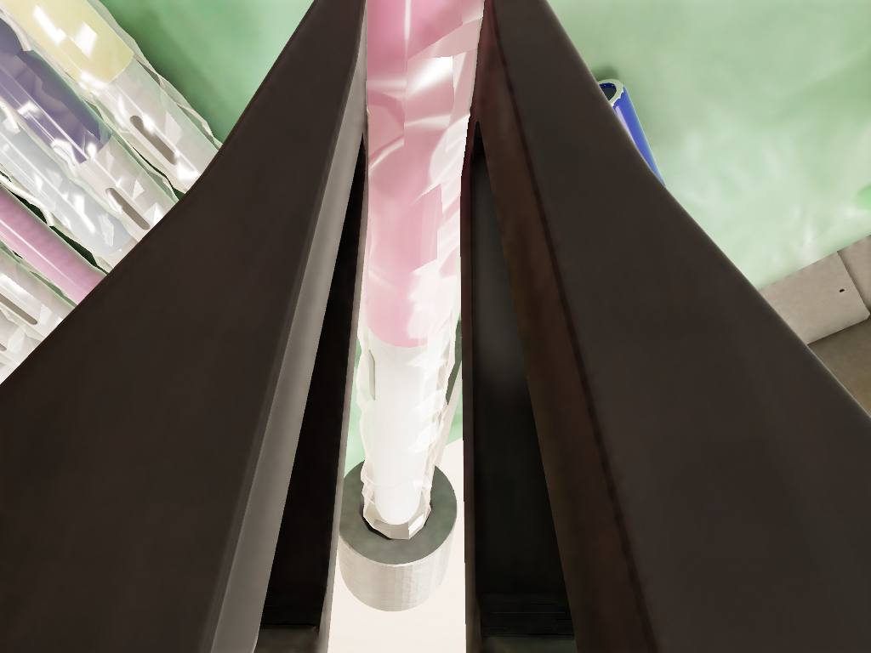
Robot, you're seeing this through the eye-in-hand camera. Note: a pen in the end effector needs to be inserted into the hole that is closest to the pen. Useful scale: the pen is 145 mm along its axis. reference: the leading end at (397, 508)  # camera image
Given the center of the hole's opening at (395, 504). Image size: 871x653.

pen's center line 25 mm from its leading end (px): (399, 465)
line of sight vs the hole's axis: 26.9 degrees
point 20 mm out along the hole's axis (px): (397, 464)
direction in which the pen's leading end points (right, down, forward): [-0.07, 0.59, 0.80]
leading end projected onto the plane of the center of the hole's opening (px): (396, 515)

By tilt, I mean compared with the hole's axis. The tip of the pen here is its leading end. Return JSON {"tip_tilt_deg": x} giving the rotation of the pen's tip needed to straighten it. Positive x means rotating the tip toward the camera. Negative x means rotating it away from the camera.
{"tip_tilt_deg": 5.5}

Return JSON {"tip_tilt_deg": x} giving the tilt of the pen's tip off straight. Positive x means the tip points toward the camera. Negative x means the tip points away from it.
{"tip_tilt_deg": -5.5}

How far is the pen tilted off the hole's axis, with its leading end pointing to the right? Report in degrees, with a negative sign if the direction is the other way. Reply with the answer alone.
-0.2

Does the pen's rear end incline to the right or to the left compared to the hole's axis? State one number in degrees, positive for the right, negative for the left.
+0.2

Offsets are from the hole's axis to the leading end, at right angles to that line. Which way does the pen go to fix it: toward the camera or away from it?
Away from the camera, 2.8 mm.

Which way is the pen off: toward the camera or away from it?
Toward the camera, 2.8 mm.
